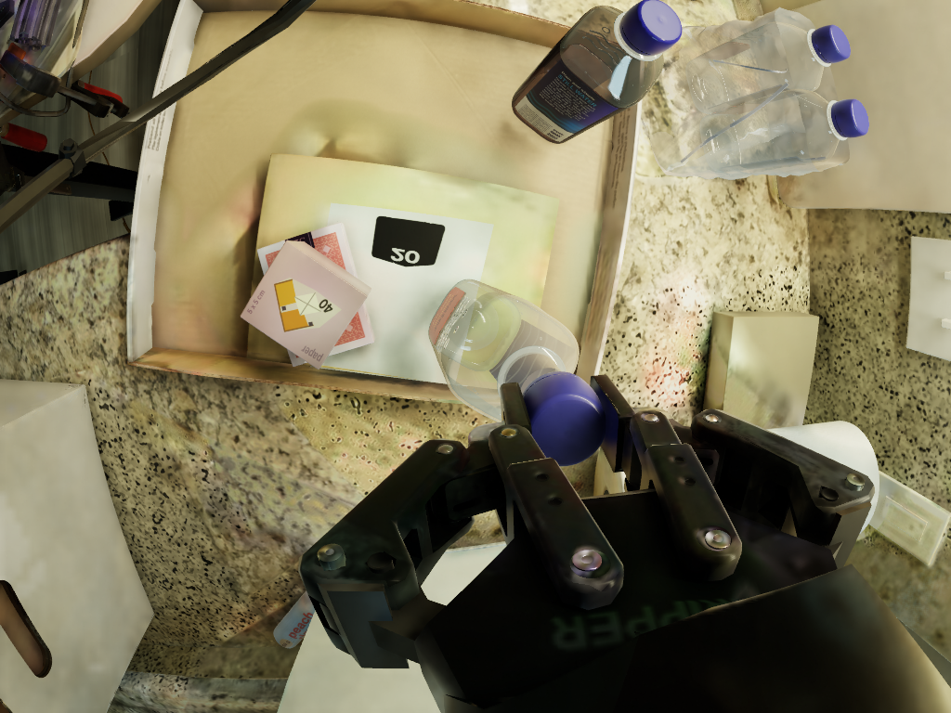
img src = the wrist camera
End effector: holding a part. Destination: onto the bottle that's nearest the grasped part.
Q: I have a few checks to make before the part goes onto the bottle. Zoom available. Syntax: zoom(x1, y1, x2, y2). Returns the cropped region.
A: zoom(460, 320, 600, 460)
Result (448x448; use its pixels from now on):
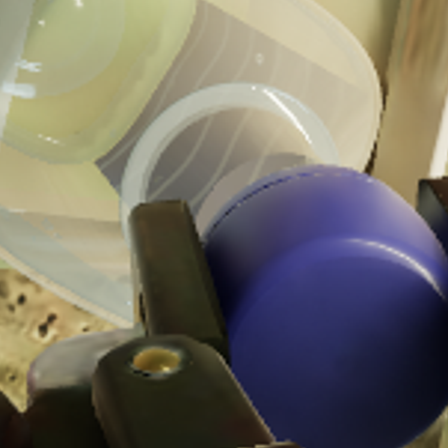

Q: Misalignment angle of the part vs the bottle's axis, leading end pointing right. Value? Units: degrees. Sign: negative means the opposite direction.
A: 9.8

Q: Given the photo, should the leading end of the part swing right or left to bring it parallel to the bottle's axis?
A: Left

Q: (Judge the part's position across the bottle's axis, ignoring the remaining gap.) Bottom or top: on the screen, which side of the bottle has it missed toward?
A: top

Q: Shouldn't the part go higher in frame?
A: No

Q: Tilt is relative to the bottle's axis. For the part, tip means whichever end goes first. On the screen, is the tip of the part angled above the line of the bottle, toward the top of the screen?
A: Yes

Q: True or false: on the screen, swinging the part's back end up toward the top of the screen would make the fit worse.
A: False
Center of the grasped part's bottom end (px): [308, 275]
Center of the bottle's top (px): [276, 238]
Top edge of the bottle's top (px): [280, 152]
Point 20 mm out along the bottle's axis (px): [331, 293]
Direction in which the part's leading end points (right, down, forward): [-0.01, -0.33, 0.95]
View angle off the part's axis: 27.7°

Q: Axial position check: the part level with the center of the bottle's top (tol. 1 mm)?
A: No
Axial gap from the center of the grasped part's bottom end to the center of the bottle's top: 16 mm
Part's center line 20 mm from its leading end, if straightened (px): [372, 339]
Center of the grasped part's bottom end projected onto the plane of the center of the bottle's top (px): [264, 232]
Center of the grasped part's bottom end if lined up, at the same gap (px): [320, 282]
